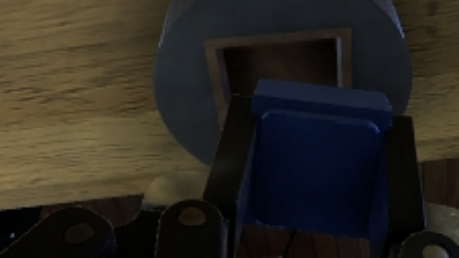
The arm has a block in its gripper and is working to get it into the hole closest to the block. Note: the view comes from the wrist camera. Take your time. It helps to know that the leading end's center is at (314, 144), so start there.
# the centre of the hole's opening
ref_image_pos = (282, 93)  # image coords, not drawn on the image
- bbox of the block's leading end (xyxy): [248, 77, 384, 208]
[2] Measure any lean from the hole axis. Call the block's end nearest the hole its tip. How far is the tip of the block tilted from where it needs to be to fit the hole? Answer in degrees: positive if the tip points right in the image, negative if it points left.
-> +3°
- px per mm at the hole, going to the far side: 2.9
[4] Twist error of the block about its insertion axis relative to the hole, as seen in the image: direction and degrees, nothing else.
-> clockwise 11°
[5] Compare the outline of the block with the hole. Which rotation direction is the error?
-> Clockwise
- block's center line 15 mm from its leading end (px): (314, 163)
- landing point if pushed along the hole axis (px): (309, 100)
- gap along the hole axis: 19.1 mm
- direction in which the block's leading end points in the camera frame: [0.07, -0.25, 0.96]
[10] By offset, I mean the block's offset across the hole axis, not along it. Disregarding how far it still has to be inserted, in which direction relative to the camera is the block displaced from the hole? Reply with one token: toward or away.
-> away
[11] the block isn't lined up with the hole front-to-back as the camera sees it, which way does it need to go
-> forward, toward the camera
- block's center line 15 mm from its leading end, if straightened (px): (318, 185)
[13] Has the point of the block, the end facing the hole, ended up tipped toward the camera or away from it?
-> Away from it
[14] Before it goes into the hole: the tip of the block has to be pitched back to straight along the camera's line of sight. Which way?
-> Toward the lens
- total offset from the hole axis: 8.1 mm
